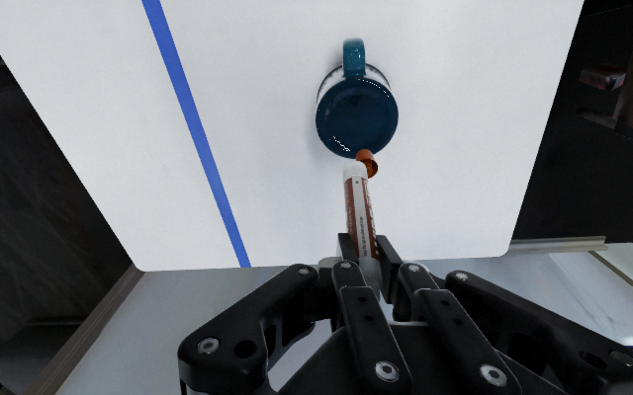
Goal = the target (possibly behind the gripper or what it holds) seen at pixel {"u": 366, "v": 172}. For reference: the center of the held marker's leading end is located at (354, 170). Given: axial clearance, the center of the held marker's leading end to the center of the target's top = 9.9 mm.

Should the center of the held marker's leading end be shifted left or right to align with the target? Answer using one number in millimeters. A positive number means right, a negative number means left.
9.2
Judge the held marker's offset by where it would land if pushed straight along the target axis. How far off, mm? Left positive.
9.2 mm
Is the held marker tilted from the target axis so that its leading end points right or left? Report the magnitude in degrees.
0.2° left
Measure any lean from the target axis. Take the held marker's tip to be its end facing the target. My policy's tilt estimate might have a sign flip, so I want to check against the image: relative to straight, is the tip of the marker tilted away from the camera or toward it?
The tip is tilted toward the camera.
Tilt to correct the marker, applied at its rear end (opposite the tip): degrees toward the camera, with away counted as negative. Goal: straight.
13.2°
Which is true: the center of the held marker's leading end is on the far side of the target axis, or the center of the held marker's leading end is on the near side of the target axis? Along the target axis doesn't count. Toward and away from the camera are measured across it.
Near side
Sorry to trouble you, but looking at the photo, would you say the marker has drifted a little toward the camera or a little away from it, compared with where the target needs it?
toward
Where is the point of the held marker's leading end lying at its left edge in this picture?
(342, 171)
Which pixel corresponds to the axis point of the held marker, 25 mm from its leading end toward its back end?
(356, 193)
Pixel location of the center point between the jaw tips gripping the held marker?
(359, 250)
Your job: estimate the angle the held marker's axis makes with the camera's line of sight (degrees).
40.1
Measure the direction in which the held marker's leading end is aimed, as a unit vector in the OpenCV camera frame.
[0.02, -0.71, 0.70]
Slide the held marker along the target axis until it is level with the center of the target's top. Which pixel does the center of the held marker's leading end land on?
(353, 164)
